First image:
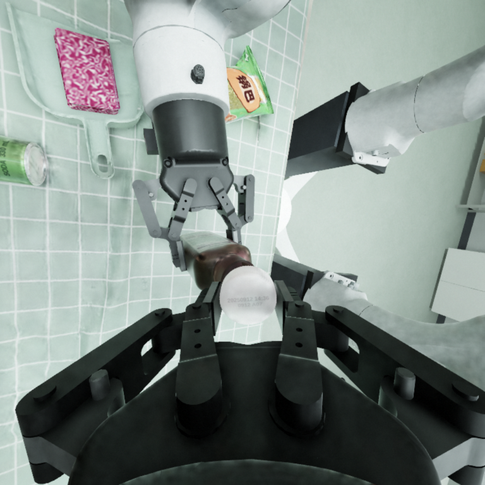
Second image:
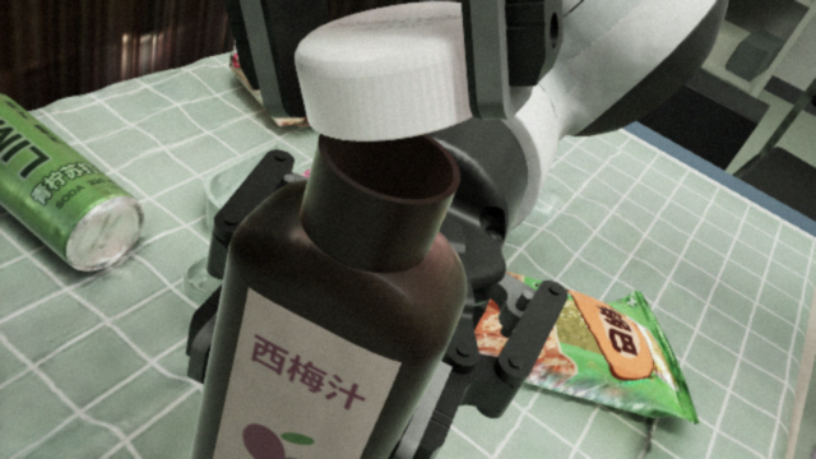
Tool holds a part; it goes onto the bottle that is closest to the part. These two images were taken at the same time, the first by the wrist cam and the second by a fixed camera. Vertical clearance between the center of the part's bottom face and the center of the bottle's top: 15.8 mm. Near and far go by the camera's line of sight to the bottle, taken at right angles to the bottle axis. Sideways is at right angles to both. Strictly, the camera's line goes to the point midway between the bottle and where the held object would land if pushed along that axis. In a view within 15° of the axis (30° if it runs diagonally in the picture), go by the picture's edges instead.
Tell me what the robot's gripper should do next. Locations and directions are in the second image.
Swing the part's back end 27 degrees right and 5 degrees to the near side, pivoting on its leading end. Move the part 2.4 mm to the far side. Then guide it straight on.
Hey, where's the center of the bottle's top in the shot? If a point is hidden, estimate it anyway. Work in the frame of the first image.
(239, 279)
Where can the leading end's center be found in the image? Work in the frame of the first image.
(247, 290)
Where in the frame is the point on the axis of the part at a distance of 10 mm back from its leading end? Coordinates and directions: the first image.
(247, 297)
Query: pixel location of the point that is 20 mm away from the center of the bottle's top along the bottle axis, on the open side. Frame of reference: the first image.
(251, 288)
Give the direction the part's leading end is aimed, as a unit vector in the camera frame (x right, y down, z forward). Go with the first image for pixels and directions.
[0.02, -0.26, 0.97]
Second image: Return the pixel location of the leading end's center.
(402, 101)
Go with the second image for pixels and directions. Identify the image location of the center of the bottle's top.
(390, 156)
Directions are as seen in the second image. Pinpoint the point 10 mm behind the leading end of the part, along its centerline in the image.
(395, 56)
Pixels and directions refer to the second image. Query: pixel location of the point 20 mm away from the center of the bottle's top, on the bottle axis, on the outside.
(416, 81)
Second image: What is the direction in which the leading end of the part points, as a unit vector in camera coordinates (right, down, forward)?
[0.16, 0.85, 0.50]
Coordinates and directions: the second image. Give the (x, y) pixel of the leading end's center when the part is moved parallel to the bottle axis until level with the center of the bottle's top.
(383, 160)
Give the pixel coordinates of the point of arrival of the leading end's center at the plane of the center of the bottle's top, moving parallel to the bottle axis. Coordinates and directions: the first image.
(239, 283)
